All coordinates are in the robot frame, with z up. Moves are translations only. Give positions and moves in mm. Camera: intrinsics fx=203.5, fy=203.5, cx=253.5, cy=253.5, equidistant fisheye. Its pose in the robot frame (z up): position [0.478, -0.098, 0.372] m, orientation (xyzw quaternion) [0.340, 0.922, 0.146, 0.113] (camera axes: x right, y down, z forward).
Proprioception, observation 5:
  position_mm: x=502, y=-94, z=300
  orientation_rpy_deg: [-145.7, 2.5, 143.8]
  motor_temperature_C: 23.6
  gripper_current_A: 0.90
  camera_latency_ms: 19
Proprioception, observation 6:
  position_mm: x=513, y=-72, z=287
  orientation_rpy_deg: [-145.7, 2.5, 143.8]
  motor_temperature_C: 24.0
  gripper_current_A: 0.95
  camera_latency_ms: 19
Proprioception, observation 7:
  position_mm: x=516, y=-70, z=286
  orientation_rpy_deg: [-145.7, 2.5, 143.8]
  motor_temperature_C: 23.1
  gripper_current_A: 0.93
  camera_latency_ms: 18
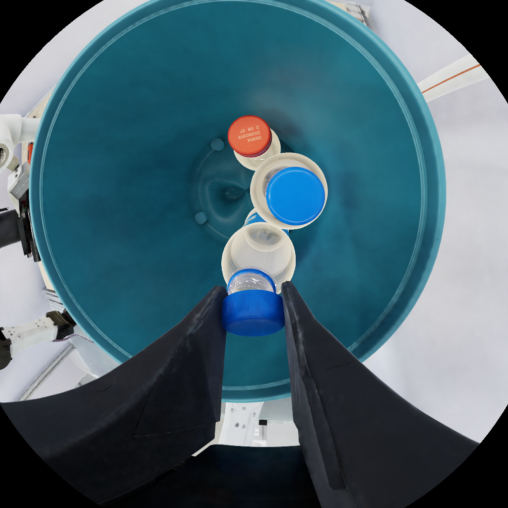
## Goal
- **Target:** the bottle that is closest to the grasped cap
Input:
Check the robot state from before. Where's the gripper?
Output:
x=516, y=-70, z=286
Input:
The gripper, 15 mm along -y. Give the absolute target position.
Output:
x=516, y=-85, z=286
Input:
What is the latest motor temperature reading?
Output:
23.1 C
